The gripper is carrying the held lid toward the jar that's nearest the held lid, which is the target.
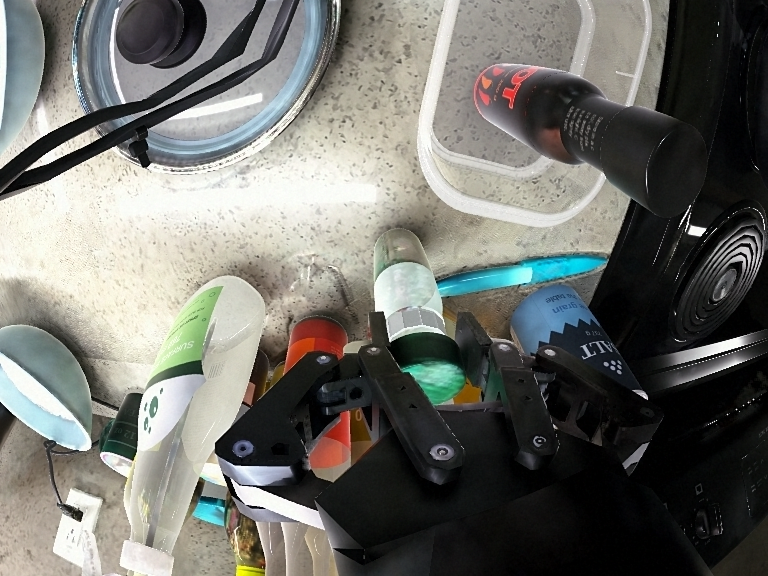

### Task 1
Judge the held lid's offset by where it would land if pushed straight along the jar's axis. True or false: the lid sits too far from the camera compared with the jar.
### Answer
False

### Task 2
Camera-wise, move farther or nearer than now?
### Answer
Farther

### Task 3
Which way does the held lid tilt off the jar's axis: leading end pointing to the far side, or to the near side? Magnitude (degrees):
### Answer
4 degrees to the near side

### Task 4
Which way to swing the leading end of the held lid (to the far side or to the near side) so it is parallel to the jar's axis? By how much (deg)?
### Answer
4 degrees to the far side

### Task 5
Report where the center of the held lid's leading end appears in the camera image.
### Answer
(419, 358)

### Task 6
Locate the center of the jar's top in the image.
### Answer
(416, 349)

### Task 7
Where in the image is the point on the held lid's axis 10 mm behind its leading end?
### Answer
(422, 374)

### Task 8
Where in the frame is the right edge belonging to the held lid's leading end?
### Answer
(460, 350)

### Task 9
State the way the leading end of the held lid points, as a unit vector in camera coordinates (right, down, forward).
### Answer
[-0.07, -0.65, 0.76]

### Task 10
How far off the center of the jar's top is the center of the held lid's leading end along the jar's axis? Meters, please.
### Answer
0.014 m

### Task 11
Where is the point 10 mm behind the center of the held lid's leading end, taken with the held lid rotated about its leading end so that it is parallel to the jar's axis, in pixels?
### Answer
(422, 374)

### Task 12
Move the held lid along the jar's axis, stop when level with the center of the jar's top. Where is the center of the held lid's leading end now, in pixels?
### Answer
(415, 339)
